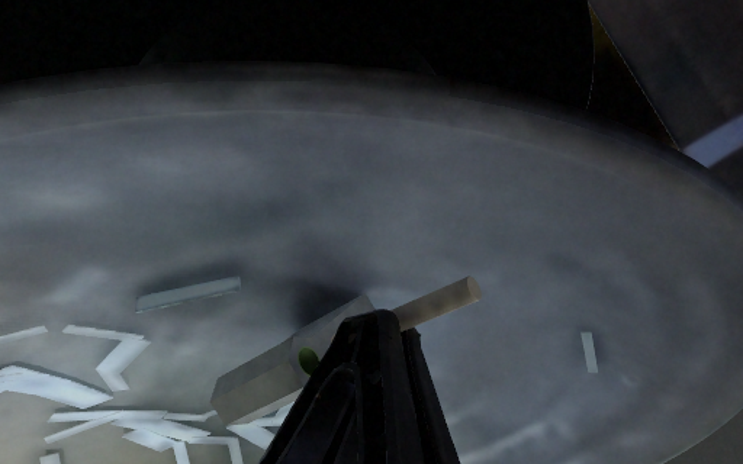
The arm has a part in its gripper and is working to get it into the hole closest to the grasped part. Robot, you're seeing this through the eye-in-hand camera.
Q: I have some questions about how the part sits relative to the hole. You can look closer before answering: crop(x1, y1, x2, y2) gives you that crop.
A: crop(240, 240, 450, 450)
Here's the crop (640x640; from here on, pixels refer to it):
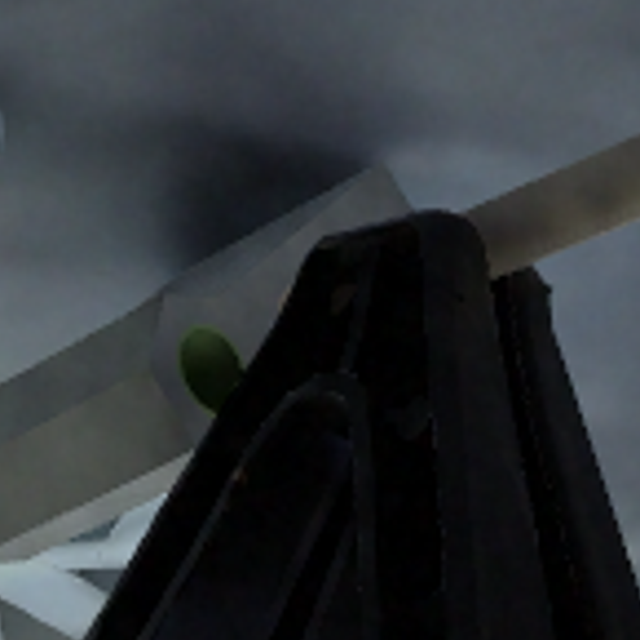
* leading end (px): [300, 320]
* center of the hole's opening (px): [213, 370]
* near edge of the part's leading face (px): [280, 330]
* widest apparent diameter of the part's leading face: 70 px
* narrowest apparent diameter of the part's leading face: 42 px
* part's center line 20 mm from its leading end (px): [506, 232]
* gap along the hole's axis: 0.0126 m
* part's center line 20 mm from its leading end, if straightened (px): [499, 217]
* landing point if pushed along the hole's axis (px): [187, 379]
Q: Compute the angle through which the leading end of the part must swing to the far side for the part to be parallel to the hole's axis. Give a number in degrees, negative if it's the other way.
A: 0
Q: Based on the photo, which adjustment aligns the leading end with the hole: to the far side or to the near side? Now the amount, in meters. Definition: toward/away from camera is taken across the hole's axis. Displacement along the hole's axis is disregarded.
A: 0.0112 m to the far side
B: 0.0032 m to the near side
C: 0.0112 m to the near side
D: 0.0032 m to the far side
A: D
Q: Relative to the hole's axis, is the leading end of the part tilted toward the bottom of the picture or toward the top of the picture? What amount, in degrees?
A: 3 deg up
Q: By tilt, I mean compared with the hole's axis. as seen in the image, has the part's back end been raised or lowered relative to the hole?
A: it's been lowered.
